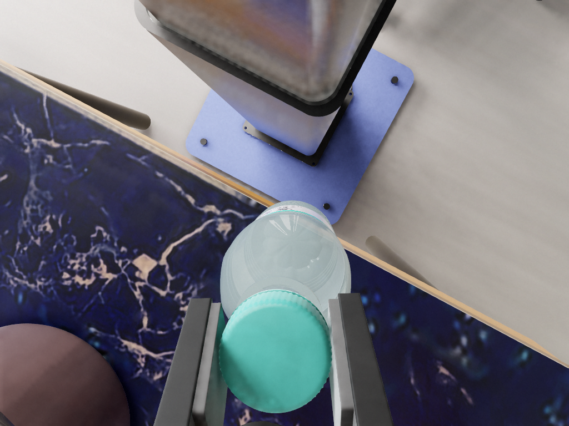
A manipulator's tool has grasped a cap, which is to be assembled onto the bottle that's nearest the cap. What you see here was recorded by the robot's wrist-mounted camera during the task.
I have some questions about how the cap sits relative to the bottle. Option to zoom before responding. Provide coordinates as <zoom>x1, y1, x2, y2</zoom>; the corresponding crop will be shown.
<zoom>190, 236, 380, 426</zoom>
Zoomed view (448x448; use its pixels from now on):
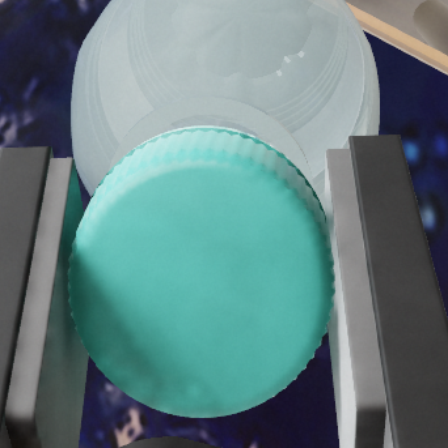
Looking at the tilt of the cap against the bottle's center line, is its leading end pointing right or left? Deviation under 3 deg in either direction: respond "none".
none
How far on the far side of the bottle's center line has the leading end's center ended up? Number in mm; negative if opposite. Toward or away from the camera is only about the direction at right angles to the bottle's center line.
0.5
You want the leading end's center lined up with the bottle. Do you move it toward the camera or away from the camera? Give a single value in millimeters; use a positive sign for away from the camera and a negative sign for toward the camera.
-0.5
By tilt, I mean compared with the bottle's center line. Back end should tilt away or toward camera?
away
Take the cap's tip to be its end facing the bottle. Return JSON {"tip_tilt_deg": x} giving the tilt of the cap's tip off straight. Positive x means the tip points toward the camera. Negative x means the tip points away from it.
{"tip_tilt_deg": -6}
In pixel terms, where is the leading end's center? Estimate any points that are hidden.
[205, 248]
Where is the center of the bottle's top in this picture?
[208, 201]
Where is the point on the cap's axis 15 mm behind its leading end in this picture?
[201, 283]
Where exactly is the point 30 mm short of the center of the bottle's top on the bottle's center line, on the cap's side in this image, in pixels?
[194, 283]
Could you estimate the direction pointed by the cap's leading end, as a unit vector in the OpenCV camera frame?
[0.02, 0.02, 1.00]
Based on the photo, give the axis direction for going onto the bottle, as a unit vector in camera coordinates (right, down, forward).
[0.05, -0.09, 0.99]
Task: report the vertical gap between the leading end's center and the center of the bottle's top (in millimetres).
17.2 mm
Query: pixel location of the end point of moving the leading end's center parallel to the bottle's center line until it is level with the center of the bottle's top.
[212, 205]
